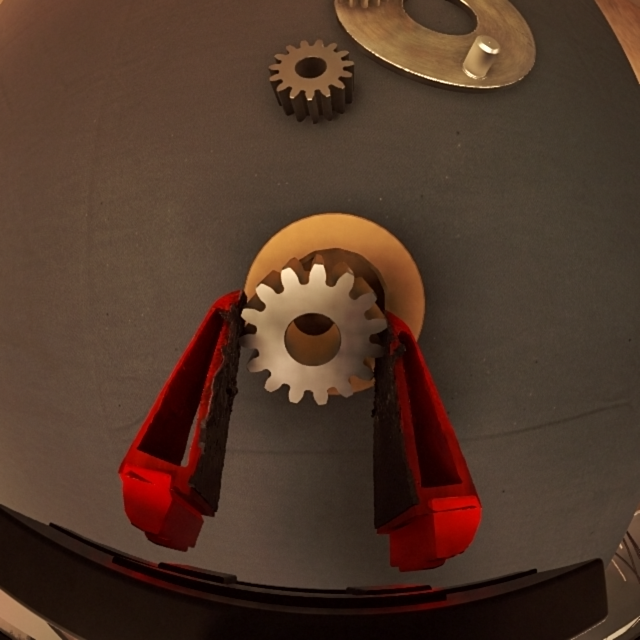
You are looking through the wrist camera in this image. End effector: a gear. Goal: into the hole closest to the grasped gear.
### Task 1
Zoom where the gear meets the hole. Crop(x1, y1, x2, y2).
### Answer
crop(170, 170, 440, 440)
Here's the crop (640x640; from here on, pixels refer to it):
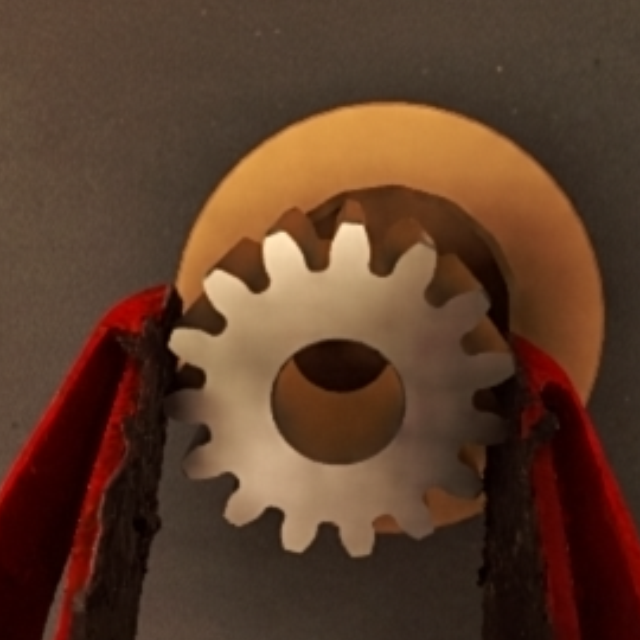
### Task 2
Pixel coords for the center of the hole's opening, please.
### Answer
(386, 320)
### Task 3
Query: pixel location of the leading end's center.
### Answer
(341, 343)
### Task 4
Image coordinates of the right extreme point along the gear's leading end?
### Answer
(483, 341)
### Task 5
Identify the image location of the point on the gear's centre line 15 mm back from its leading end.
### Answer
(339, 375)
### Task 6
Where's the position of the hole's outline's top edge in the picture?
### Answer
(386, 184)
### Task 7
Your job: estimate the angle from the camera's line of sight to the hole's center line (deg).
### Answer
4
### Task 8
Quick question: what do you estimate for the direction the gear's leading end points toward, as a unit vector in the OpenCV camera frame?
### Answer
[0.00, -0.29, 0.96]
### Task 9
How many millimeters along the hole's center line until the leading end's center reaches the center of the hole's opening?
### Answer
Hard to tell when looking along the axis: about 3 to 16 mm. A look from the side would help.
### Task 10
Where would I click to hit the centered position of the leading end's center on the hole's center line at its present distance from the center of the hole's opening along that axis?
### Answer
(384, 324)
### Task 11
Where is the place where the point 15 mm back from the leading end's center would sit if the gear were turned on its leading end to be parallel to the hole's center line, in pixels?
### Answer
(329, 353)
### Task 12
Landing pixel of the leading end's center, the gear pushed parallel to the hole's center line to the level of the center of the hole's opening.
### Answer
(347, 338)
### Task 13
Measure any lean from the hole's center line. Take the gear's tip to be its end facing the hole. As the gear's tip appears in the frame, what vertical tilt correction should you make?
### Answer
Tip tilted down
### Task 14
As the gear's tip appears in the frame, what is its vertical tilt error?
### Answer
Tip tilted up
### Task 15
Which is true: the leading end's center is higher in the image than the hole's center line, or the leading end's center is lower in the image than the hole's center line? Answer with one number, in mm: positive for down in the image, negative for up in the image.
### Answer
+2.8
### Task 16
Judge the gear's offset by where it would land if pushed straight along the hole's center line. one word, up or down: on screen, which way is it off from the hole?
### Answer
down
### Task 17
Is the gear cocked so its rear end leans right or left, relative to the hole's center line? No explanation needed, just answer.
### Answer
Right
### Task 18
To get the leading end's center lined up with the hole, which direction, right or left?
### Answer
Right
